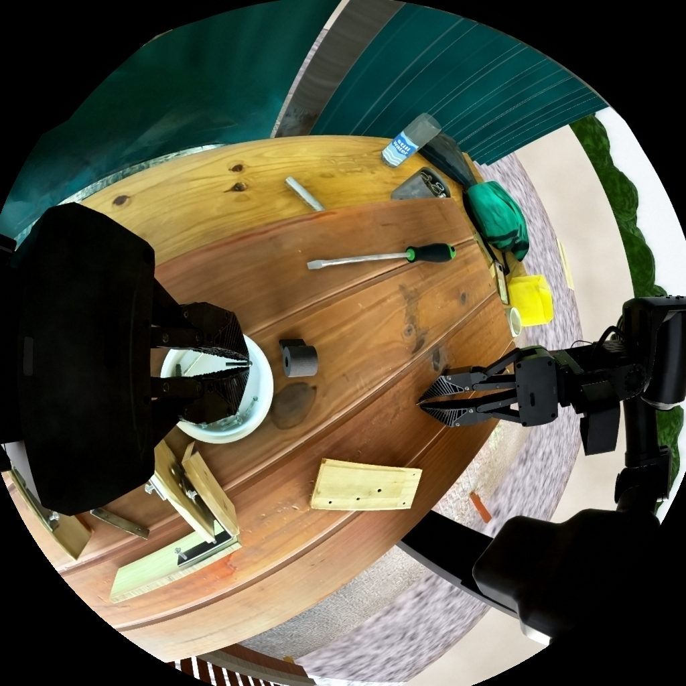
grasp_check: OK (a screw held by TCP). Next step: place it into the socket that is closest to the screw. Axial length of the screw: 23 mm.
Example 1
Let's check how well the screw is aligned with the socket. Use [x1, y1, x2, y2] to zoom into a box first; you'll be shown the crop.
[210, 300, 320, 410]
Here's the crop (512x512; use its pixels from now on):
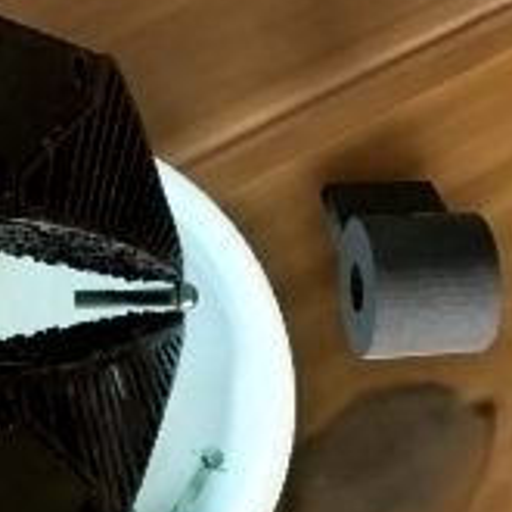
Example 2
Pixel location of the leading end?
(198, 295)
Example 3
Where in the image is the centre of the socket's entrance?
(356, 287)
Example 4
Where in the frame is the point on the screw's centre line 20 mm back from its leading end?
(89, 299)
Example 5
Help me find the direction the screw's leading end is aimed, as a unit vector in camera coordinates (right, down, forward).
[0.97, -0.03, 0.26]
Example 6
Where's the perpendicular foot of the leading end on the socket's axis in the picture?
(192, 295)
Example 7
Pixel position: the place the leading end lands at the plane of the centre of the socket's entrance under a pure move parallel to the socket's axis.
(368, 287)
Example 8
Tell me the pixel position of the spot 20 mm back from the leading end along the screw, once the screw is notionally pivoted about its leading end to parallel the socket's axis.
(87, 300)
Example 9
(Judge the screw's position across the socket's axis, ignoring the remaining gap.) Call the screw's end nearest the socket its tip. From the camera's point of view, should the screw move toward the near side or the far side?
Toward the far side.
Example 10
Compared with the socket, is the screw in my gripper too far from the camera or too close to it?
It's too close to the camera.
